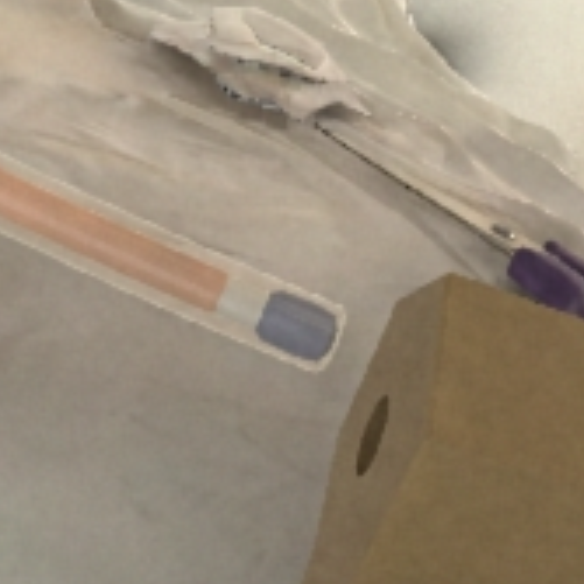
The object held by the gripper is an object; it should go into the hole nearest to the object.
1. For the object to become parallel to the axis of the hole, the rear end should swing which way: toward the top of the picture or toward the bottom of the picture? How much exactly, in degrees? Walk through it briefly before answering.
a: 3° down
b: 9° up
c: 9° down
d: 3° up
Leading end at (334, 341)
30 mm back along its center line: (78, 229)
If it were straight, that would be at (73, 242)
The difference has a component of 13.7 px toward the top of the picture
At about 9.27 px/mm, that's 13.7 / 9.27 = 1.5 mm
Its rear end leans asin(1.5 / 30) = 3° that way, so its leading end points toward the bottom of the picture
Final answer: a

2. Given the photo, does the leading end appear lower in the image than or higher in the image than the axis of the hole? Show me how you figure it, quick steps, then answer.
Leading end at (334, 341), hole at (372, 435)
Gap along the axis ≈ 8.2 mm
Pushed straight in, it lands at (404, 366)
Its miss has a component of 75.9 px toward the top of the picture
Scale that way ≈ 8.93 px/mm
Offset = 75.9 / 8.93 = 8.5 mm
Final answer: higher

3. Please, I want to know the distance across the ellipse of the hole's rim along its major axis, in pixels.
87 px

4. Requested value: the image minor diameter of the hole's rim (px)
19 px

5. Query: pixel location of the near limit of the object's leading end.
(339, 342)

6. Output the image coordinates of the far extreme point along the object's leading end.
(328, 341)

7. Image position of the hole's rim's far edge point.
(364, 431)

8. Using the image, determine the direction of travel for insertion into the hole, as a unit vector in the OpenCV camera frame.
[0.93, 0.36, 0.10]
